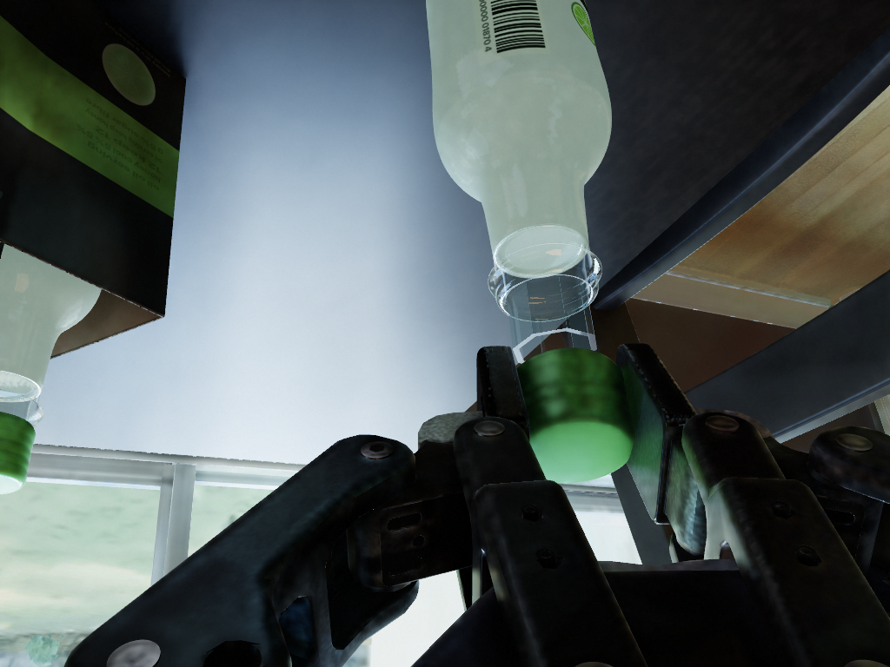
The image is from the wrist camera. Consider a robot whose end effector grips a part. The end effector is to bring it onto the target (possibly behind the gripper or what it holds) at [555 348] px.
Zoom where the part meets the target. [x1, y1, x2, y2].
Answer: [380, 190, 670, 480]
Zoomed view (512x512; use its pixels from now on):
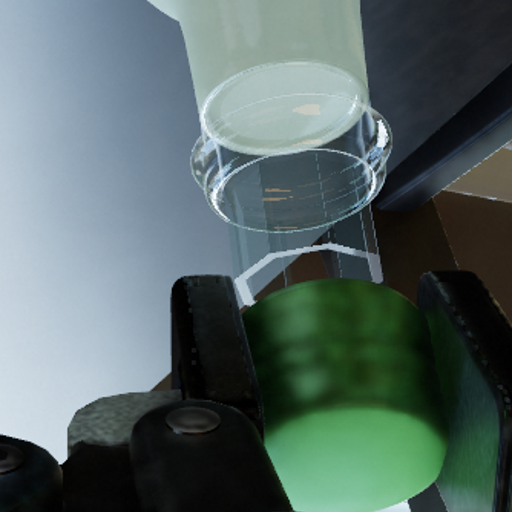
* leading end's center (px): [325, 342]
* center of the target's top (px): [309, 280]
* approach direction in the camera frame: [-0.07, -0.88, 0.47]
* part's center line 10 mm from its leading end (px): [335, 409]
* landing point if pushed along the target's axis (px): [310, 245]

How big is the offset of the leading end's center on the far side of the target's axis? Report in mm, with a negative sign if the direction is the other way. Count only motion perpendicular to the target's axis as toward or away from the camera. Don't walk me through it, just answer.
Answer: -10

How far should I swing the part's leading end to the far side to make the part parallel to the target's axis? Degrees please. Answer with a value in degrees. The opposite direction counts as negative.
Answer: -14.0
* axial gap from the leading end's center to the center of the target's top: 14 mm
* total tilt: 14.0°
